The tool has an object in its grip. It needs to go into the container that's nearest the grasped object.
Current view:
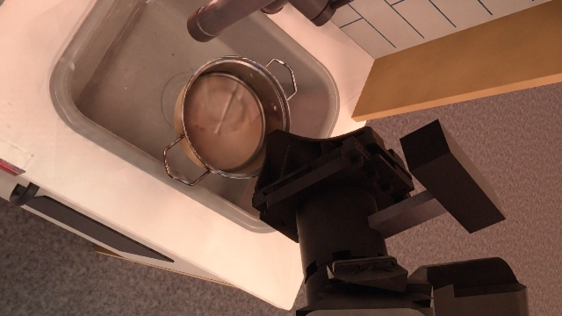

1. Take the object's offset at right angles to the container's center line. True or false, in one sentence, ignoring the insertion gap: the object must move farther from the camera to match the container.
True, it must move farther from the camera.
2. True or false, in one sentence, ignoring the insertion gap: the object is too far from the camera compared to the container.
False, it is not too far from the camera.
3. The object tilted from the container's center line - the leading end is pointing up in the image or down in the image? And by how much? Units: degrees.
0.4 degrees down
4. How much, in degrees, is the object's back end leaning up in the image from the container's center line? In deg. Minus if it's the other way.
0.4
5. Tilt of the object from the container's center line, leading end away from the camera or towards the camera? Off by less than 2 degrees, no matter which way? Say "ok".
ok
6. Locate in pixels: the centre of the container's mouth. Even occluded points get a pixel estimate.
[220, 91]
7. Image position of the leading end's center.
[221, 122]
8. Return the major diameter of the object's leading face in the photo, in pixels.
101
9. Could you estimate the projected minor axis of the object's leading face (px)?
89
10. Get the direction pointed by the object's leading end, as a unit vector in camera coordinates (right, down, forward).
[-0.55, 0.08, 0.83]
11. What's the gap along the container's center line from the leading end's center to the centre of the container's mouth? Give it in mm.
8.4 mm
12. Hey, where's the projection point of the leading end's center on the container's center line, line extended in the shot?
[225, 90]
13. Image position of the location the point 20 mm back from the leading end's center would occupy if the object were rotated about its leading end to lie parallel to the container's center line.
[232, 119]
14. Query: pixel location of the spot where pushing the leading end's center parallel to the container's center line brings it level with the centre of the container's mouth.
[217, 123]
